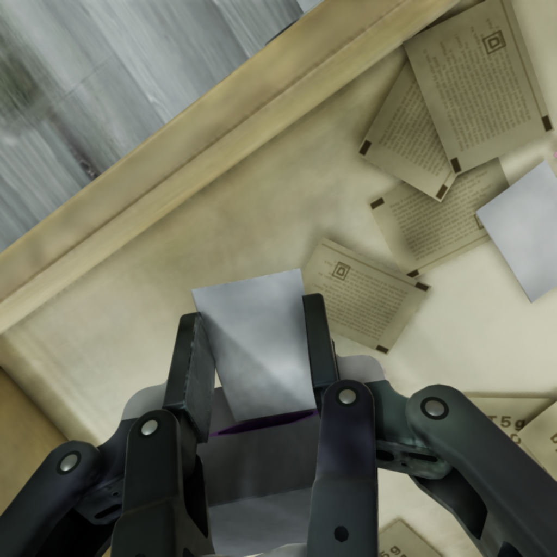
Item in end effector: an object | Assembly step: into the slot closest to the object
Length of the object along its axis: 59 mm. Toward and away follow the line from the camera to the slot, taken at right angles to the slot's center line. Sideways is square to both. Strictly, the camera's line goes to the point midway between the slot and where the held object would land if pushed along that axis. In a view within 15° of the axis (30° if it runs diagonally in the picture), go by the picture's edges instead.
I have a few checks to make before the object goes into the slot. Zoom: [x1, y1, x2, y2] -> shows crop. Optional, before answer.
[170, 240, 390, 460]
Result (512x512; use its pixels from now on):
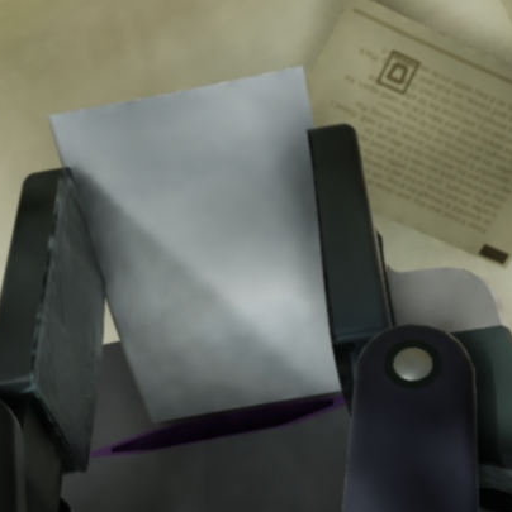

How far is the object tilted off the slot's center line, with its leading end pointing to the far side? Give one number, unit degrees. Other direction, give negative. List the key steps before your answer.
If it were straight, the object would be seen about 36° from end-on
It's seen about 50° from end-on
Its tail end leans 50 - 36 = 14° to the far side, so its leading end points to the near side
Answer: -14

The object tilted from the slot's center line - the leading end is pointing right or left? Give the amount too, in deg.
left, 6 degrees

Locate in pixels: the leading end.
(260, 406)

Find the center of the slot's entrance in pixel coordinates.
(221, 426)

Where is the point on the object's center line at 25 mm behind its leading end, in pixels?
(224, 283)

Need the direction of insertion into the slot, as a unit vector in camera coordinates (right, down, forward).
[0.25, 0.78, 0.58]

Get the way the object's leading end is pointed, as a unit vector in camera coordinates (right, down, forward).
[0.23, 0.90, 0.36]

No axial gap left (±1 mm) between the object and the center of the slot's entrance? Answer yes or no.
yes

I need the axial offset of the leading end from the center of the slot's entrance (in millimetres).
1.0 mm

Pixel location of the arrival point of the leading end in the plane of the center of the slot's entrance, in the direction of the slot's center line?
(261, 409)
